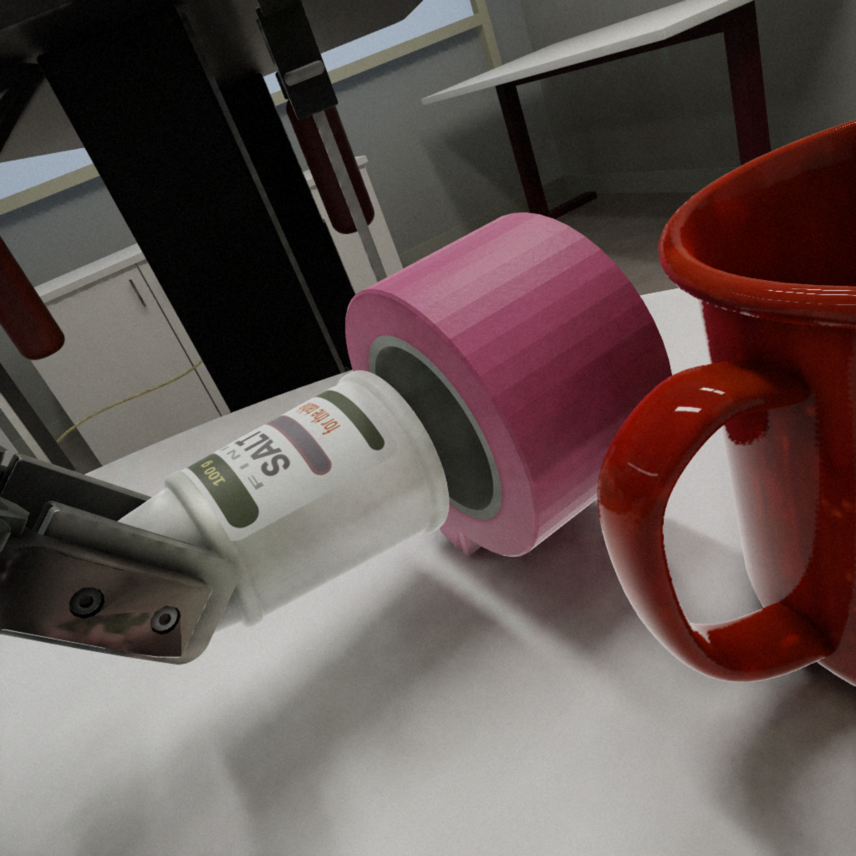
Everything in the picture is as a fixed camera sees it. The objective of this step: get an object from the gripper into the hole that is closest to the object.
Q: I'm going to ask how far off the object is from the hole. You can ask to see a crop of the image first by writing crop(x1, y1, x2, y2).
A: crop(130, 250, 610, 730)
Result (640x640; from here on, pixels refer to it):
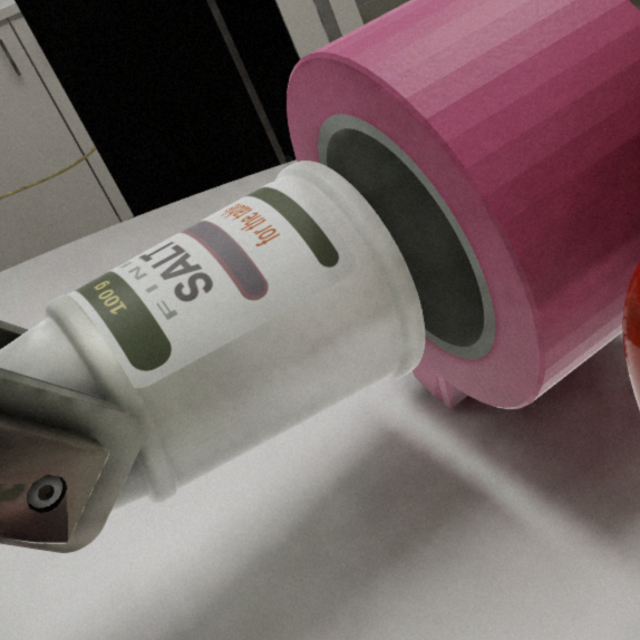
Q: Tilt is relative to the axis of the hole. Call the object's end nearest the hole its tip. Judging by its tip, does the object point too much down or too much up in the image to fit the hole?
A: down
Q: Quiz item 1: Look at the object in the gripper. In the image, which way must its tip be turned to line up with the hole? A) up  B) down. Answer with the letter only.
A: A
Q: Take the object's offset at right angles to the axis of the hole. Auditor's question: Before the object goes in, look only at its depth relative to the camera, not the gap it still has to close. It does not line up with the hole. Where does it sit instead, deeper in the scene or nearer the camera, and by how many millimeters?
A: Deeper in the scene, 10.8 mm
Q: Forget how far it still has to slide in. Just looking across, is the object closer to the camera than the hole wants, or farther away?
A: farther away
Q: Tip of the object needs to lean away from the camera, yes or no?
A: No
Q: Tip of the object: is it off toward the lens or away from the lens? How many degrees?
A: Away from the lens, 4.2°
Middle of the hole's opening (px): [400, 240]
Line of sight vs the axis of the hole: 69.2°
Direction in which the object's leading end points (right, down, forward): [0.79, -0.45, 0.42]
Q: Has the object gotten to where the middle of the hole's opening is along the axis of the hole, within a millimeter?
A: No
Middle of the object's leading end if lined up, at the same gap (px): [371, 259]
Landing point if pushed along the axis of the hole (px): [381, 248]
